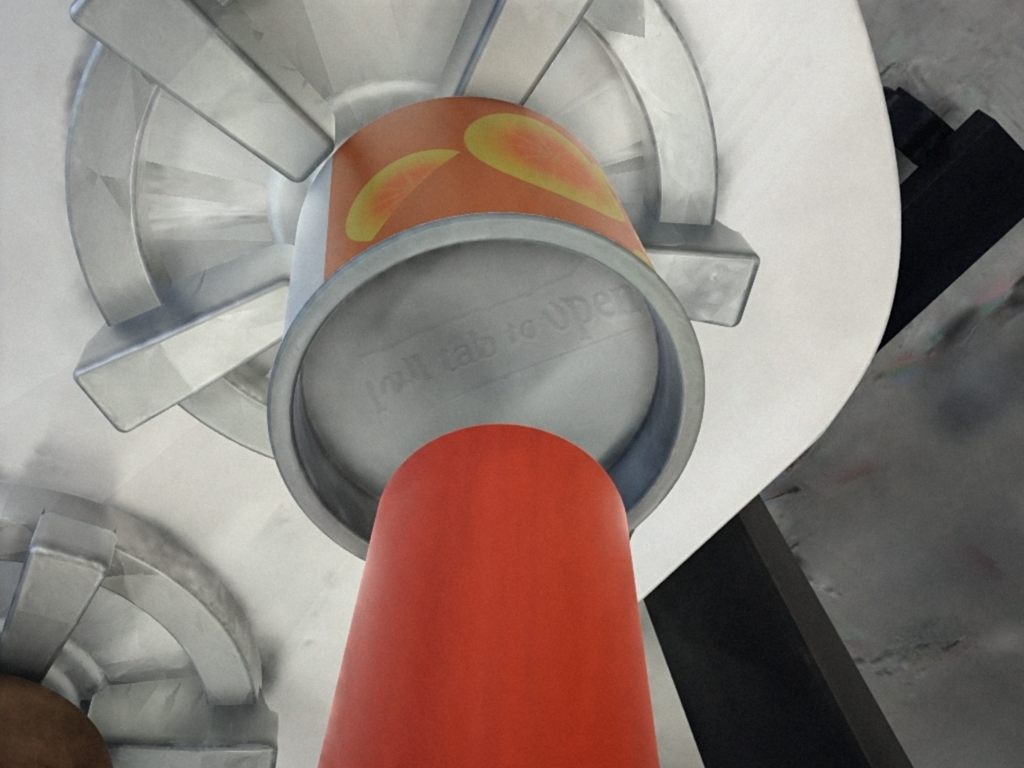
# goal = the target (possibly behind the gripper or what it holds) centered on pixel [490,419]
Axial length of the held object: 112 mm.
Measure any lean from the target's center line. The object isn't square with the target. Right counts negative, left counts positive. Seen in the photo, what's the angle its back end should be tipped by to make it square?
-8°

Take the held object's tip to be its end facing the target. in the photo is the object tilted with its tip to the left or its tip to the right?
right

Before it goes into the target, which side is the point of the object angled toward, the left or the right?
It's angled toward the right.

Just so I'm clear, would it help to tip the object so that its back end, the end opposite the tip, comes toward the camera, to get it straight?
No

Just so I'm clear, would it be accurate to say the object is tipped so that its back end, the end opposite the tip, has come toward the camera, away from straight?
Yes

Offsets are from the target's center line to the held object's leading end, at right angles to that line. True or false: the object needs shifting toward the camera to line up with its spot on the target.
True

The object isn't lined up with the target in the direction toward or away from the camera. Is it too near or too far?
Too far

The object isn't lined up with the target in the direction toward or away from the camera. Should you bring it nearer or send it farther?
Nearer

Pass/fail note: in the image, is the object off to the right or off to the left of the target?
Off to the left

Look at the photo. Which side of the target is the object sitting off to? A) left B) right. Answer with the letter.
A
